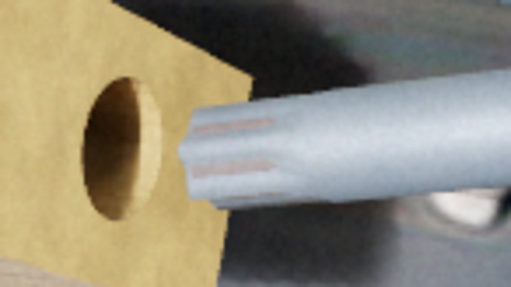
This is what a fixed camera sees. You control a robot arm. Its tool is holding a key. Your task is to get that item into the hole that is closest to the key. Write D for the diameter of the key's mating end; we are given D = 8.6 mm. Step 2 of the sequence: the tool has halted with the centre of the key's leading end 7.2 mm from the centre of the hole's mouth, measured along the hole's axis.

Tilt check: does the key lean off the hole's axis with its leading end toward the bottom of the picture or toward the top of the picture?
down
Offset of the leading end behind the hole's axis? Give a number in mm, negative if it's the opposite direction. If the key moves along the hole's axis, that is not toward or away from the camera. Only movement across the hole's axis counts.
0
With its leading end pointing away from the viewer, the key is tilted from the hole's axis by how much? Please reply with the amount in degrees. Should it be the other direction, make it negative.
2
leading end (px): [201, 160]
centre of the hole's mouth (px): [123, 149]
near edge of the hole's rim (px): [81, 145]
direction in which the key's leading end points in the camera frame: [-0.87, 0.12, 0.47]
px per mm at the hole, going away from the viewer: 6.8
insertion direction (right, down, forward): [-0.89, -0.04, 0.46]
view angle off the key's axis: 58°
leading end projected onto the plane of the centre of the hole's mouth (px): [125, 153]
